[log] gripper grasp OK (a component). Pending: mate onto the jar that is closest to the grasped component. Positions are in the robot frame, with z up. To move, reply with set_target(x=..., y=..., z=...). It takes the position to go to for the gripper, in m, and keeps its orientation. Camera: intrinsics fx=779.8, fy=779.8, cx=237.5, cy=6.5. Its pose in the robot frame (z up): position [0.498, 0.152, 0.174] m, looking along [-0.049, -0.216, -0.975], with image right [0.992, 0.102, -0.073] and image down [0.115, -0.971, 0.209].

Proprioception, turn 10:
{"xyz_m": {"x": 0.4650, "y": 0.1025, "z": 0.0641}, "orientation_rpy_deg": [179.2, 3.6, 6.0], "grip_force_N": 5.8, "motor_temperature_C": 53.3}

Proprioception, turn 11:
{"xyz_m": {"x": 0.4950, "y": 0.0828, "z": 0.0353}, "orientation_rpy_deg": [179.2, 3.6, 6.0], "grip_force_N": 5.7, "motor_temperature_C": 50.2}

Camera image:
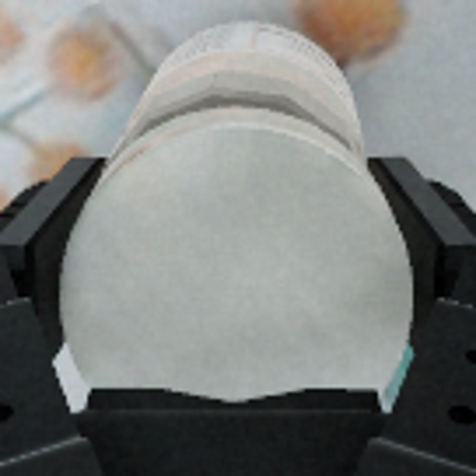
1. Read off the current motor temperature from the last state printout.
50.2 C

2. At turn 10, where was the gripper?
{"x": 0.4650, "y": 0.1025, "z": 0.0641}

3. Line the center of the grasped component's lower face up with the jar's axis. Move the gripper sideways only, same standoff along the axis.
set_target(x=0.4935, y=0.0888, z=0.0353)
